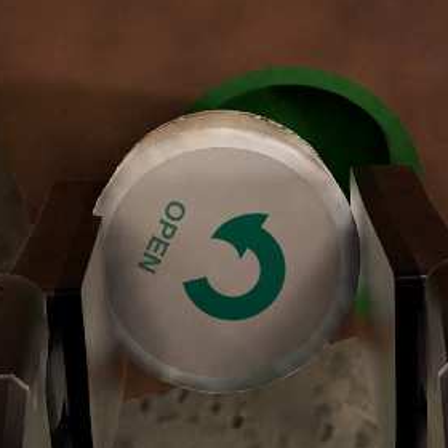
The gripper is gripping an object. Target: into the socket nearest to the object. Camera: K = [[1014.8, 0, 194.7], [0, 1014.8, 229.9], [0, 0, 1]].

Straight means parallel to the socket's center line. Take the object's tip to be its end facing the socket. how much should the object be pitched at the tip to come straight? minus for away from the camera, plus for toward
+7°
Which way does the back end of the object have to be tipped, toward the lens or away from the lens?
Away from the lens
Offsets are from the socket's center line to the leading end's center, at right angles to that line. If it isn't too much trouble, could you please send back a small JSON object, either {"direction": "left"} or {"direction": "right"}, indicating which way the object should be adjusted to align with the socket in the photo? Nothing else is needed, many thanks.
{"direction": "right"}
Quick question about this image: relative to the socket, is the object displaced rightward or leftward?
It's displaced leftward.
